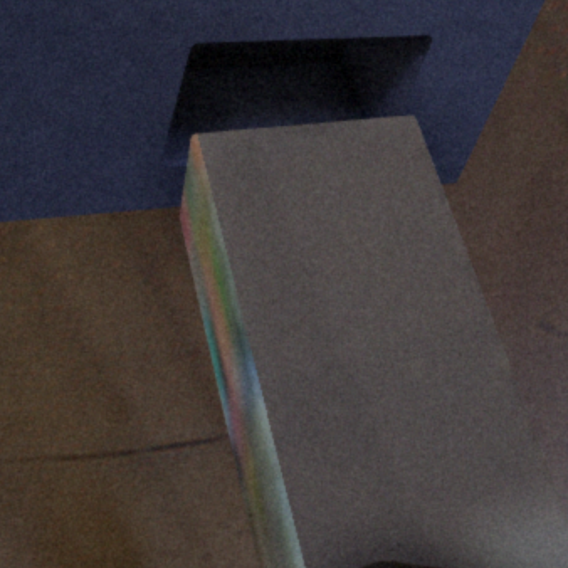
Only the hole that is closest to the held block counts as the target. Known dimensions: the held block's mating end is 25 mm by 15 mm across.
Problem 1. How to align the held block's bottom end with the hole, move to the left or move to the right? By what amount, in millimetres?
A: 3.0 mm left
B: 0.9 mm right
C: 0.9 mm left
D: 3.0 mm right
D

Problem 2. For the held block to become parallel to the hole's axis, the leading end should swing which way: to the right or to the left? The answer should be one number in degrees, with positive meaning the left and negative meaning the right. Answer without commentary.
6.3

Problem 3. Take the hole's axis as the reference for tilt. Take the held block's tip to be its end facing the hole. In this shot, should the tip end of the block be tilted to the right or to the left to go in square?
It should be tilted to the left.

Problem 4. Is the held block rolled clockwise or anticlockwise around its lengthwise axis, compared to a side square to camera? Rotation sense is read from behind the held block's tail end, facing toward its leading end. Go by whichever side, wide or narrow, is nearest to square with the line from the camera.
Clockwise

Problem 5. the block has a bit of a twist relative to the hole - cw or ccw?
ccw

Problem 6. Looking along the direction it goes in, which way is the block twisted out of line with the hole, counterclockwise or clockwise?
It's twisted 7.3° counterclockwise out of line.

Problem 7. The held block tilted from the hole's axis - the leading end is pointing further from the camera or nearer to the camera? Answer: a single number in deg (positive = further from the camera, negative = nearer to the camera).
-1.9

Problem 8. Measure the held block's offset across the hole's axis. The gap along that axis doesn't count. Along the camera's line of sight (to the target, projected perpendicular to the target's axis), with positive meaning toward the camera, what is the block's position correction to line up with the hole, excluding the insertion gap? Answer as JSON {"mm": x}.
{"mm": 1.8}
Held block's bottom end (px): (295, 165)
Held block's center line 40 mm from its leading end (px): (394, 508)
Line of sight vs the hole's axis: 50.1°
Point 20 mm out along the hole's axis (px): (359, 237)
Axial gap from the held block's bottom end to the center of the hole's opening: 6.7 mm
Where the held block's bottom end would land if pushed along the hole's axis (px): (276, 121)
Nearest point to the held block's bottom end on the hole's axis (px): (316, 144)
